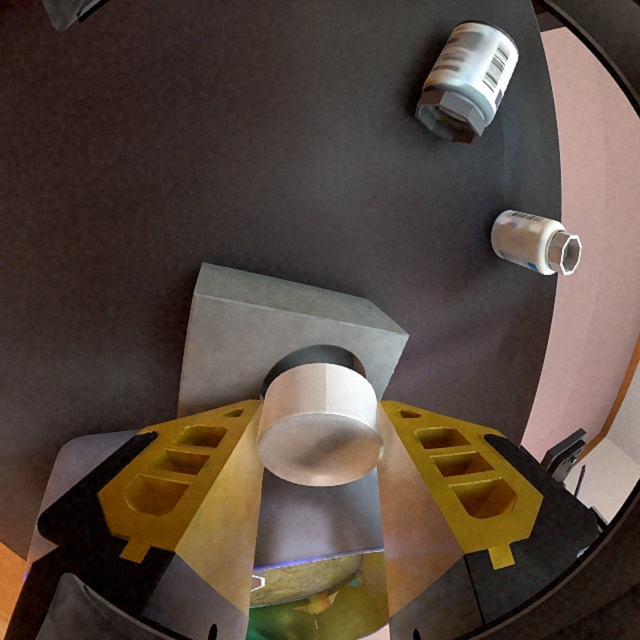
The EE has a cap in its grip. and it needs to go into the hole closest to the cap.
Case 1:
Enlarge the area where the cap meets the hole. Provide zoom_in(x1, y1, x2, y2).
zoom_in(230, 290, 440, 500)
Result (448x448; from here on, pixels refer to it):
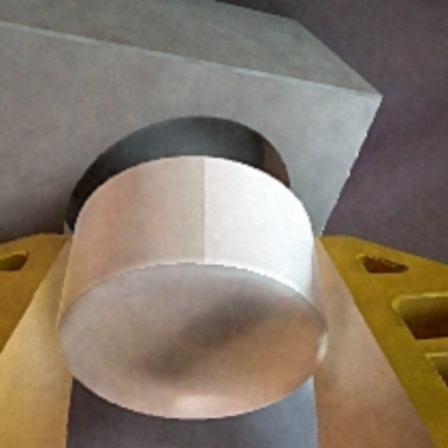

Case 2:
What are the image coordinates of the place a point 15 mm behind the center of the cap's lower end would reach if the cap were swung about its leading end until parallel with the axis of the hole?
(225, 315)

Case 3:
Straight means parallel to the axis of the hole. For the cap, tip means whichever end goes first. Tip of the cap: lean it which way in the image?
Left

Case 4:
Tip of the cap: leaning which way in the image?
Right

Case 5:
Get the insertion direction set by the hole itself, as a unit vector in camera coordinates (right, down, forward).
[-0.27, -0.40, 0.88]

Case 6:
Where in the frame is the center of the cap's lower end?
(193, 246)

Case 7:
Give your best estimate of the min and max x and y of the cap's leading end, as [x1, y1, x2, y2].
[75, 154, 311, 317]

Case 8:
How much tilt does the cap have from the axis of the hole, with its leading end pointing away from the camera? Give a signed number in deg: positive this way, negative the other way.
-1

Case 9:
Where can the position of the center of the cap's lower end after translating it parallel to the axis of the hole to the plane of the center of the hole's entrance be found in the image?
(180, 217)

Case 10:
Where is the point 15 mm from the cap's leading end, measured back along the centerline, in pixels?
(192, 327)

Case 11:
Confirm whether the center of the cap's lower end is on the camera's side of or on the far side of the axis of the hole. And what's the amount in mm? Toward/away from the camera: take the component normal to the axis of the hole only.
camera's side, 0.5 mm

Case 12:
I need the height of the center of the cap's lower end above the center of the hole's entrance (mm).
7.2 mm

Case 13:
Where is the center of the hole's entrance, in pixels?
(181, 219)

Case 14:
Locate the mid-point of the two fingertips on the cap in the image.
(194, 266)

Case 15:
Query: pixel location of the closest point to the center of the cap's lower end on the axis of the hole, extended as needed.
(194, 248)

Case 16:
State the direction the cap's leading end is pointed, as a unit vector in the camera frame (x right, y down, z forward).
[0.01, -0.51, 0.86]
